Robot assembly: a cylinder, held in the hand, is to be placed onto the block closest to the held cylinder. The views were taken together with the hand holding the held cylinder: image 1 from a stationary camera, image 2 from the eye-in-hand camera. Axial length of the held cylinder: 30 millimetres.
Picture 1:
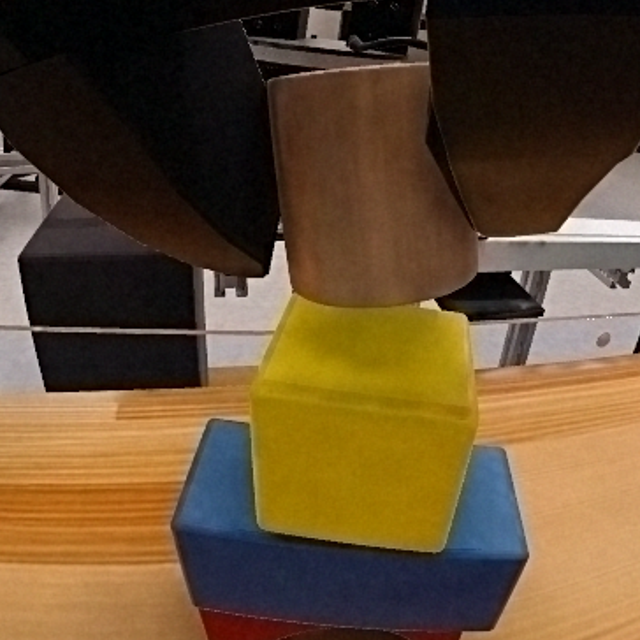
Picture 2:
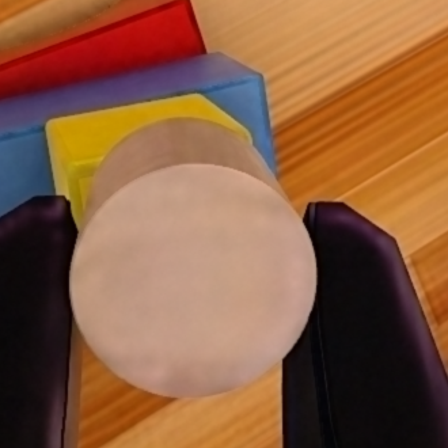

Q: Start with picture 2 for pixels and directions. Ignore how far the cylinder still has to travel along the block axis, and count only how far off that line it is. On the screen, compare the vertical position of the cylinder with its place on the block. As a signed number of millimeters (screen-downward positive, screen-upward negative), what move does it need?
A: +7 mm
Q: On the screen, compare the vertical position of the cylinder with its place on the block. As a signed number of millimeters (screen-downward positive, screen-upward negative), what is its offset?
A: -7 mm
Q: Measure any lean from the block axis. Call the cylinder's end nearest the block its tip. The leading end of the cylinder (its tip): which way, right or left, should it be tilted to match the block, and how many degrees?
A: Left, 13°
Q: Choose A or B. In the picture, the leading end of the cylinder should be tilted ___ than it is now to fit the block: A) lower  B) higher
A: B
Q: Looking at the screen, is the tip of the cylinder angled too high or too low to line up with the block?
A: Too low
